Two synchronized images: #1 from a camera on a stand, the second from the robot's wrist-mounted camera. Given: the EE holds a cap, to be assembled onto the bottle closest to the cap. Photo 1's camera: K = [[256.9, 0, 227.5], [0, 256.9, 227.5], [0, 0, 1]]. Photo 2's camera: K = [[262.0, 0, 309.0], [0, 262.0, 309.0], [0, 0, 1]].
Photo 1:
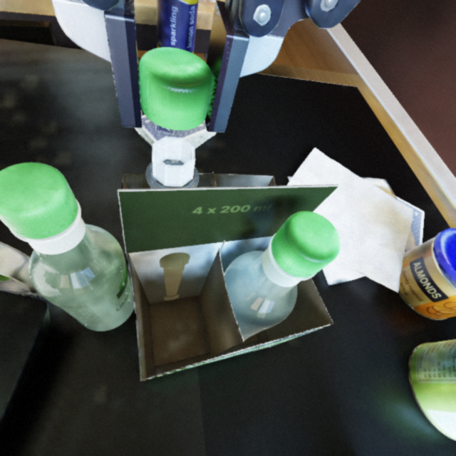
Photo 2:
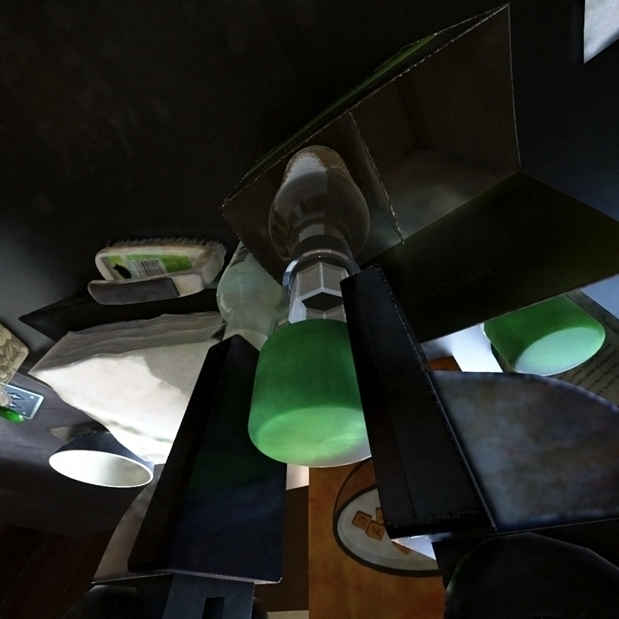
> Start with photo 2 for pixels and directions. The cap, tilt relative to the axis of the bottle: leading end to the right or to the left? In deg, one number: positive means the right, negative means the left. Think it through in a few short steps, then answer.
Leading end at (318, 361)
10 mm back along its center line: (320, 403)
If it were straight, that would be at (319, 403)
The difference has a component of 0.7 px to the right
At about 5.29 px/mm, that's 0.7 / 5.29 = 0.1 mm
Its back end leans asin(0.1 / 10) = 1° that way, so its leading end points to the left
=> -1

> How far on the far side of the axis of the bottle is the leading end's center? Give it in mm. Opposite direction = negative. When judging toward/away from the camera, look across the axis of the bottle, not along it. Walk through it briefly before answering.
Photo 2: leading end at (318, 361), bottle at (324, 317)
Photo 1: leading end at (174, 108), bottle at (174, 151)
Let g be the gap along the axis, d the offset away from photo 2's camera, and s the offset to the right in photo 2
s ≈ -2.1 mm
In photo 2 it looks 9.6 mm out along the axis: 0.65 g + 0.76 d + 0.02 s = 9.6
In photo 1 it looks 16.7 mm out along the axis: 0.72 g - 0.64 d - 0.26 s = 16.7
Solving: g = 19.2 mm, d = -3.7 mm
=> -3.7

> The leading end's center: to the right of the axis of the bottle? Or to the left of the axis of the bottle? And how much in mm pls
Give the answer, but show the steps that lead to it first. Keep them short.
Leading end at (318, 361), bottle at (324, 317)
Gap along the axis ≈ 19.1 mm
Pushed straight on, it lands at (316, 307)
Its miss has a component of 7.5 px to the left
Scale that way ≈ 3.58 px/mm
Offset = 7.5 / 3.58 = 2.1 mm
=> Left, 2.1 mm
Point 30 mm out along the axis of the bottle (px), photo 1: (177, 89)
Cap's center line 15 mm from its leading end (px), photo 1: (176, 71)
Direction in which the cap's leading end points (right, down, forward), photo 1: [-0.22, 0.49, 0.84]
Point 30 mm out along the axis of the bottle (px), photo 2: (331, 417)
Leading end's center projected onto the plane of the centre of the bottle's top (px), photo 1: (173, 145)
